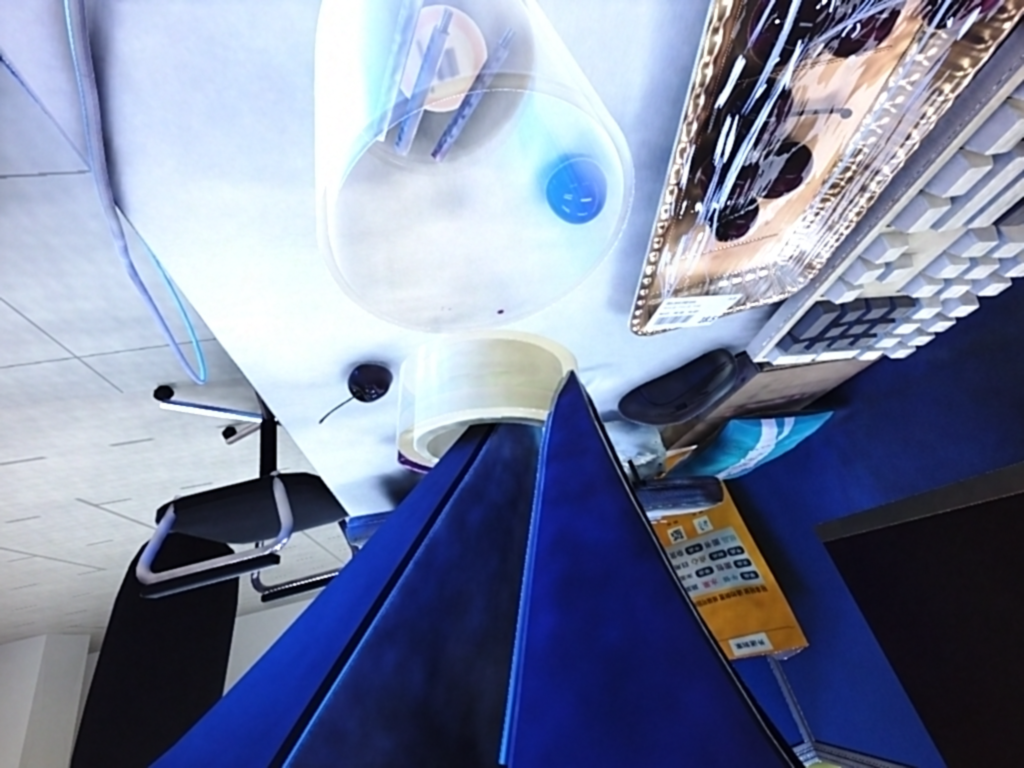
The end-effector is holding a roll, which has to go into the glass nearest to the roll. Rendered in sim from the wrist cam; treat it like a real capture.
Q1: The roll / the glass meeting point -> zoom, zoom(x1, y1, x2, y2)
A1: zoom(150, 0, 780, 630)
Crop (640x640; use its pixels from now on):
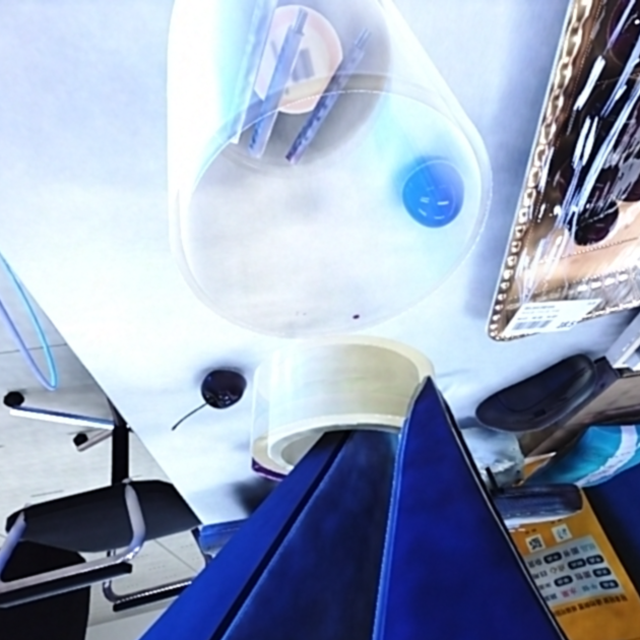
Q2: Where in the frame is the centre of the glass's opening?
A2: [341, 246]
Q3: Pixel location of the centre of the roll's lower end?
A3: [345, 382]
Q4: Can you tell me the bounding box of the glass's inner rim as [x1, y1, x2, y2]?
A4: [184, 91, 482, 335]
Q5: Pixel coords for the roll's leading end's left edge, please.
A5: [259, 392]
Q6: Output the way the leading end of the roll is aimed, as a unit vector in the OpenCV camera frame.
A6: [-0.06, -0.90, 0.44]
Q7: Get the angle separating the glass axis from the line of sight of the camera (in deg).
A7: 45
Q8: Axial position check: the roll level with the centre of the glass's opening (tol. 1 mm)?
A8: no
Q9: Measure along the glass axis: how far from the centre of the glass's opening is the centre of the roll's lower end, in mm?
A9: 34 mm
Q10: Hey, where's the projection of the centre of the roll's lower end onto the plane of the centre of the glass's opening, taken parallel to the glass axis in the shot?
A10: [317, 273]
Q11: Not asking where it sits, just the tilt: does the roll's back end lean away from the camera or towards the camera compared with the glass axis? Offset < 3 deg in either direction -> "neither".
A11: neither
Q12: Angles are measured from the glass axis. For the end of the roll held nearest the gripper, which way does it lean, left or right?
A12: left
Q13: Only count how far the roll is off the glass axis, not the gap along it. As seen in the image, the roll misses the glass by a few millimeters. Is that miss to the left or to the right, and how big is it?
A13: To the left, 8 mm
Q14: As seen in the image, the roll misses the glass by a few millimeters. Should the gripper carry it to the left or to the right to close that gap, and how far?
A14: To the right, 8 mm
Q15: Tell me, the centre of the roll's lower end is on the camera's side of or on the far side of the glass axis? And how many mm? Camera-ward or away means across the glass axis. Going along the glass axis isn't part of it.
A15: 7 mm to the far side
